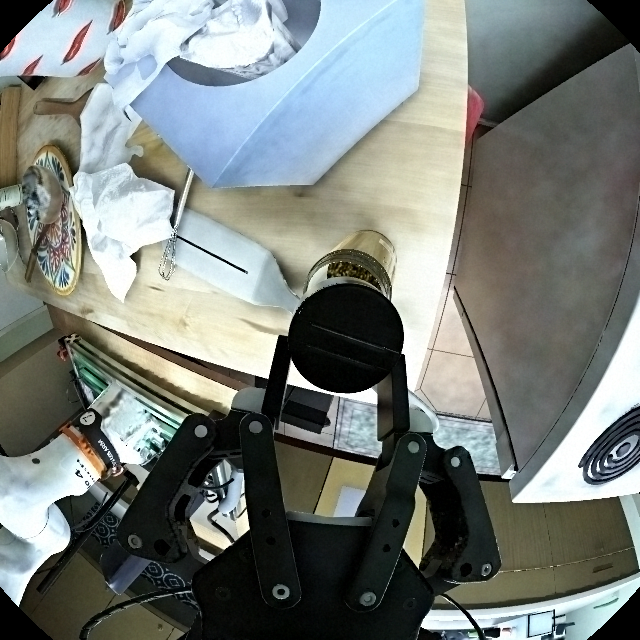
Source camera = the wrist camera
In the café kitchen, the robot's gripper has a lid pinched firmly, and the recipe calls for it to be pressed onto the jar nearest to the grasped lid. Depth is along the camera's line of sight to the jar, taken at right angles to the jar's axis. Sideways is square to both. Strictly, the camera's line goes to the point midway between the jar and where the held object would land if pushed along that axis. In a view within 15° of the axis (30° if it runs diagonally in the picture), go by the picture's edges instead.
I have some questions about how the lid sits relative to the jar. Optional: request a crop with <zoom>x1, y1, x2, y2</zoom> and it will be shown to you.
<zoom>250, 250, 430, 430</zoom>
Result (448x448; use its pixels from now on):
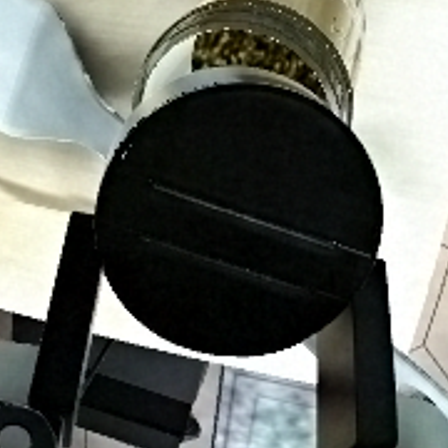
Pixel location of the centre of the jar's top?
[233, 126]
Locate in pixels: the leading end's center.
[231, 194]
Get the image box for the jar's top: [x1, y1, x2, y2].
[129, 19, 343, 222]
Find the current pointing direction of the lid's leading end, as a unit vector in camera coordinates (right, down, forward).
[-0.01, -0.27, 0.96]
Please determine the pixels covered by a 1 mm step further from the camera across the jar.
4.5
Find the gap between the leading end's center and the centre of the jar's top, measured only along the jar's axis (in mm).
12.6 mm
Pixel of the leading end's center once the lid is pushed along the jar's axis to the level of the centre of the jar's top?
[244, 167]
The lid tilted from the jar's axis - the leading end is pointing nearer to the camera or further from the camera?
Further
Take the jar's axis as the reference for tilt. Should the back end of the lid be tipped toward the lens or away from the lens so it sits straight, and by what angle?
Away from the lens, 16.4°
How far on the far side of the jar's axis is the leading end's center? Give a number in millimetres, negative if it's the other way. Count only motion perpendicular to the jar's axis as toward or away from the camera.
+7.1
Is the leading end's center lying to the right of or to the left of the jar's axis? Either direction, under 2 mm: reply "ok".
Right
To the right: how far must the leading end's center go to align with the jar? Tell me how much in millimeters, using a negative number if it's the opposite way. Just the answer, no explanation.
-5.8
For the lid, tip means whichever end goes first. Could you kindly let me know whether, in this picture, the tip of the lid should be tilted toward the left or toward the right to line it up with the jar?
The tip should be tilted toward the right.
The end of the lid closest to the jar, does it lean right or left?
It leans left.
